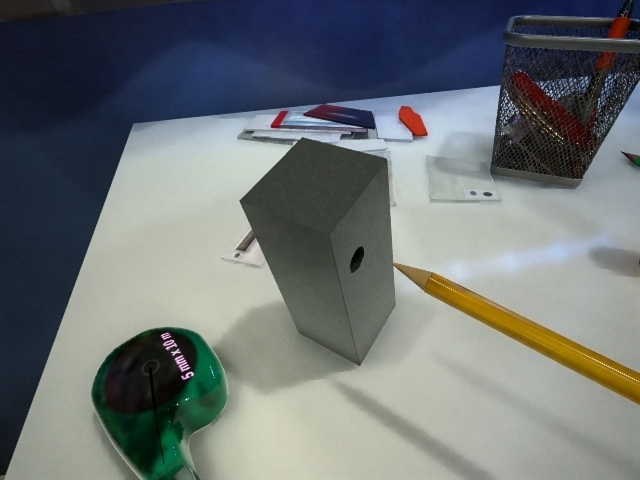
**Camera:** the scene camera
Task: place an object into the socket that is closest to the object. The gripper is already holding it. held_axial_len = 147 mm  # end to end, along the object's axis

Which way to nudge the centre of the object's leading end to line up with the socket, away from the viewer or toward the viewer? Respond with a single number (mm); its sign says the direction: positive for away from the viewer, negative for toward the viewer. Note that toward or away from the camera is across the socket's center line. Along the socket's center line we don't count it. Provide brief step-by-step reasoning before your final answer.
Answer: Leading end at (392, 263), socket at (357, 259)
Gap along the axis ≈ 12.7 mm
Pushed straight in, it lands at (360, 251)
Its miss has a component of 0.3 px away from the viewer
Scale that way ≈ 1.04 px/mm
Offset = 0.3 / 1.04 = 0.3 mm
So: -0.3

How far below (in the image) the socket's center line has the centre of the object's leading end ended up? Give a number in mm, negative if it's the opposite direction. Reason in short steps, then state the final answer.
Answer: Leading end at (392, 263), socket at (357, 259)
Gap along the axis ≈ 12.7 mm
Pushed straight in, it lands at (360, 251)
Its miss has a component of 9.4 px toward the top of the picture
Scale that way ≈ 2.77 px/mm
Offset = 9.4 / 2.77 = 3.4 mm
So: -3.4

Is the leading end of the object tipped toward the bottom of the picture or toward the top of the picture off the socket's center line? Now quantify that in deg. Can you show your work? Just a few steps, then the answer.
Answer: Leading end at (392, 263)
50 mm back along its center line: (543, 340)
If it were straight, that would be at (550, 324)
The difference has a component of 17.5 px toward the bottom of the picture
At about 3.49 px/mm, that's 17.5 / 3.49 = 5.0 mm
Its back end leans asin(5.0 / 50) = 6° that way, so its leading end points toward the top of the picture
So: up, 6°
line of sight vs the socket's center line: 68°
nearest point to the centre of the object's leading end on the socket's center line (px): (388, 272)
